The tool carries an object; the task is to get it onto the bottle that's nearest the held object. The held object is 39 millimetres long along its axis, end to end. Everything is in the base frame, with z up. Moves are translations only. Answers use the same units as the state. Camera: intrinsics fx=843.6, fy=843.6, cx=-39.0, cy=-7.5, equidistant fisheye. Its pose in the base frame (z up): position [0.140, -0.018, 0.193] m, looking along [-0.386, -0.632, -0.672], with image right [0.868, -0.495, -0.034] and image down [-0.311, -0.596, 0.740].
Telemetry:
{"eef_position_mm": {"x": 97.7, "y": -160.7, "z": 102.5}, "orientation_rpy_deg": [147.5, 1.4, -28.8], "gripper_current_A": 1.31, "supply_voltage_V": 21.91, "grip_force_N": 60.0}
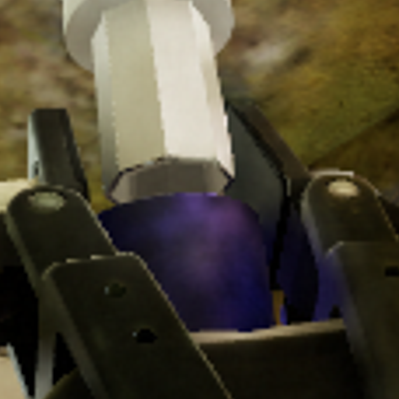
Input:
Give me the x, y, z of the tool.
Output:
{"x": 97.7, "y": -160.7, "z": 102.5}
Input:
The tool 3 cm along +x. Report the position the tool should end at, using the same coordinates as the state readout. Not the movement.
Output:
{"x": 127.7, "y": -160.7, "z": 102.5}
